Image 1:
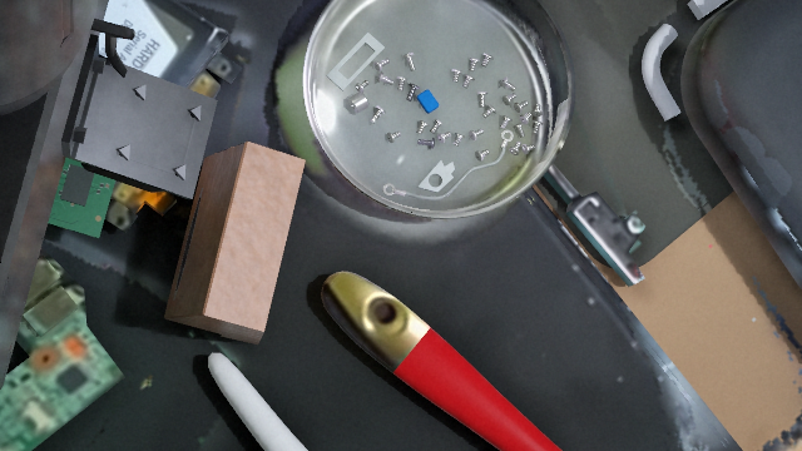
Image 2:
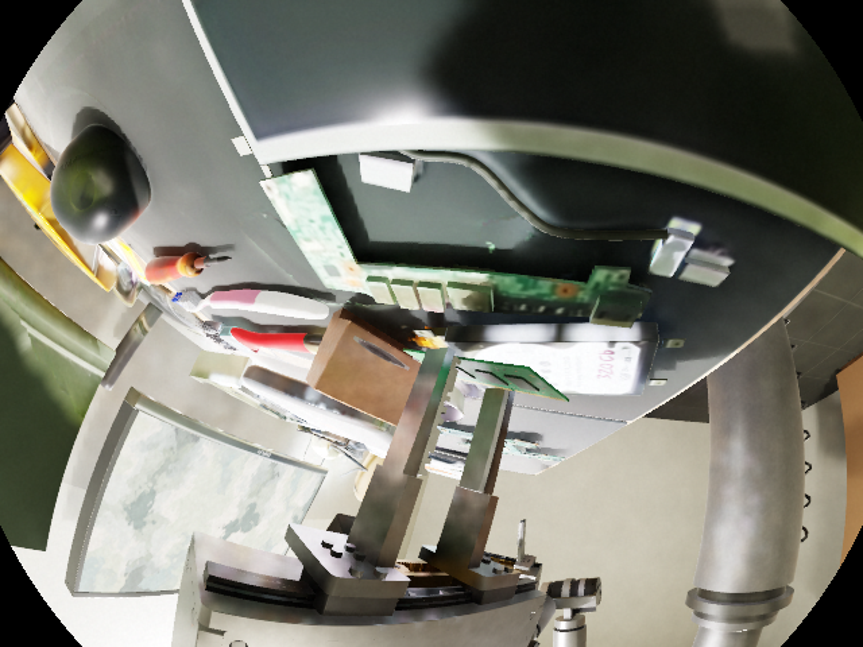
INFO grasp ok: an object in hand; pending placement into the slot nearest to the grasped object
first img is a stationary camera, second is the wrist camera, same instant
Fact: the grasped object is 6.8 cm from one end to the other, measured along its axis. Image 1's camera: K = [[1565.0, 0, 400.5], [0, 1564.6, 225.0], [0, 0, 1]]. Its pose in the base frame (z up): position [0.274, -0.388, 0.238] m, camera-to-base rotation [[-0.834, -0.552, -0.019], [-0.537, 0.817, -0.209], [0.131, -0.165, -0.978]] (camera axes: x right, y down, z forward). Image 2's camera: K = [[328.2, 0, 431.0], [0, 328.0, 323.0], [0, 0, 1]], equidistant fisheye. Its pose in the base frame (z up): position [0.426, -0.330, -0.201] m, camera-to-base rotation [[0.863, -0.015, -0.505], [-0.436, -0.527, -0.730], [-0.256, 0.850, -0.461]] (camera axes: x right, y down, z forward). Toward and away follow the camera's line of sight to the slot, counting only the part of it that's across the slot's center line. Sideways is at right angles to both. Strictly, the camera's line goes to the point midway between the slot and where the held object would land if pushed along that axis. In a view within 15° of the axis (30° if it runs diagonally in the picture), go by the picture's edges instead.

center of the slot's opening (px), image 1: (188, 243)
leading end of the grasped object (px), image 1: (111, 192)
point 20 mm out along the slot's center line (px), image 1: (129, 226)
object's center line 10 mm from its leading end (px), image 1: (80, 183)
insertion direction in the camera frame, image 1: [0.87, 0.28, 0.40]
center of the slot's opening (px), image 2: (382, 354)
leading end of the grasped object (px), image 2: (426, 363)
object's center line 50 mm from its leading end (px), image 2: (509, 378)
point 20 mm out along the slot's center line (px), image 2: (400, 361)
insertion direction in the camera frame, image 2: [-0.54, -0.09, 0.83]
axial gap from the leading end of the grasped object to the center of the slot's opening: 27 mm
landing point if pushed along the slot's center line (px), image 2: (400, 353)
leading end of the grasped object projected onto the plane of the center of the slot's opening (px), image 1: (190, 216)
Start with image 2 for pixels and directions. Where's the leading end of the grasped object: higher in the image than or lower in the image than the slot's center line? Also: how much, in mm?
higher, 3 mm
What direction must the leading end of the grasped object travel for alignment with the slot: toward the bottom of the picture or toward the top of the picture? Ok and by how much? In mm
down, 3 mm
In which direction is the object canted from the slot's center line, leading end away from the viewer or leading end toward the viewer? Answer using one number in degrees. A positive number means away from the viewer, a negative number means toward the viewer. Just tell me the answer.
-1.8
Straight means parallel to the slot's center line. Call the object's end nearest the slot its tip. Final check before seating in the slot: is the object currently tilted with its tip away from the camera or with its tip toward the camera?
It is tilted with its tip 1.8° toward the camera.
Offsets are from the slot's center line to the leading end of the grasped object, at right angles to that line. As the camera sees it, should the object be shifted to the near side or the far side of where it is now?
the near side
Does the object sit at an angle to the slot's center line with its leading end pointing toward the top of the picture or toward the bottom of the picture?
down
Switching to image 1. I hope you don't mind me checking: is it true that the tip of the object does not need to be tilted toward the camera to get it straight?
Yes
